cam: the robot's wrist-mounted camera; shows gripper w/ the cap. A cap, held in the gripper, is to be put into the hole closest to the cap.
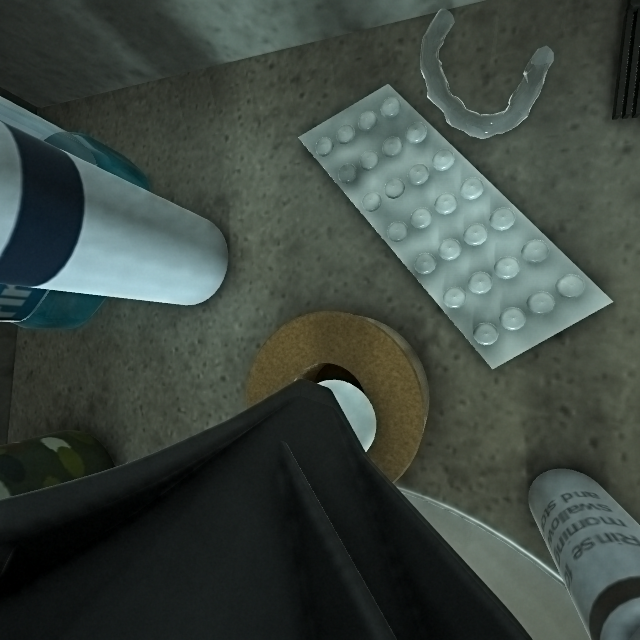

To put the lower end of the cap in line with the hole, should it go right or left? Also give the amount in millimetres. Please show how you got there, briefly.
Leading end at (339, 416), hole at (326, 405)
Gap along the axis ≈ 9.3 mm
Pushed straight in, it lands at (346, 411)
Its miss has a component of 20.5 px right
Scale that way ≈ 2.35 px/mm
Offset = 20.5 / 2.35 = 8.7 mm
So: Left, 8.7 mm

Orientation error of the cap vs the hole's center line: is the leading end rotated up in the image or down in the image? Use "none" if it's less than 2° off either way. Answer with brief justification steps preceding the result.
Leading end at (339, 416)
10 mm back along its center line: (328, 427)
If it were straight, that would be at (331, 423)
The difference has a component of 4.3 px down in the image
At about 2.89 px/mm, that's 4.3 / 2.89 = 1.5 mm
Its back end leans asin(1.5 / 10) = 9° that way, so its leading end points up in the image
So: Up

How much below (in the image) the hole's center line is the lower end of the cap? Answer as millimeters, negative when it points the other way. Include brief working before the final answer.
Leading end at (339, 416), hole at (326, 405)
Gap along the axis ≈ 9.3 mm
Pushed straight in, it lands at (346, 411)
Its miss has a component of 5.0 px down in the image
Scale that way ≈ 2.48 px/mm
Offset = 5.0 / 2.48 = 2.0 mm
So: +2.0
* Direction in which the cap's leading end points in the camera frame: [0.43, -0.11, 0.90]
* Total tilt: 10°
